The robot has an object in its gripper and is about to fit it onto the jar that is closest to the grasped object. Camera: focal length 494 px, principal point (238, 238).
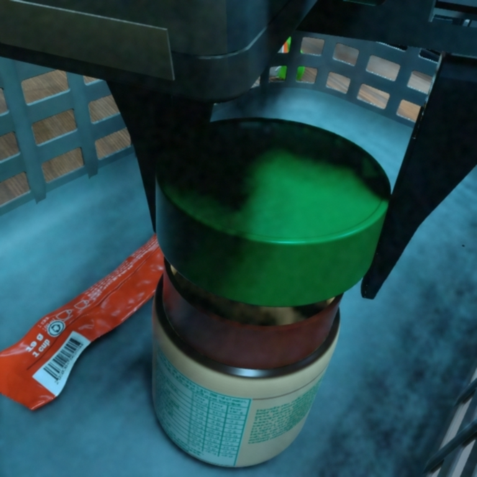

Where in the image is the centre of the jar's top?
(256, 256)
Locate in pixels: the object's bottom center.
(265, 227)
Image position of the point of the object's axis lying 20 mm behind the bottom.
(273, 171)
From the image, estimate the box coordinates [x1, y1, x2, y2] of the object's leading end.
[156, 170, 374, 307]
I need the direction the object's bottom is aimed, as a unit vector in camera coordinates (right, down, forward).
[-0.07, 0.77, 0.63]
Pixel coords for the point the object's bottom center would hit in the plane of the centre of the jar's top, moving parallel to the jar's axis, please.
(259, 256)
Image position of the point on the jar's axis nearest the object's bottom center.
(262, 227)
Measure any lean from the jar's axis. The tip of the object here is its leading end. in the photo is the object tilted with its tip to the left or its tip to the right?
right
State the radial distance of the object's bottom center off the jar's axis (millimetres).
1 mm
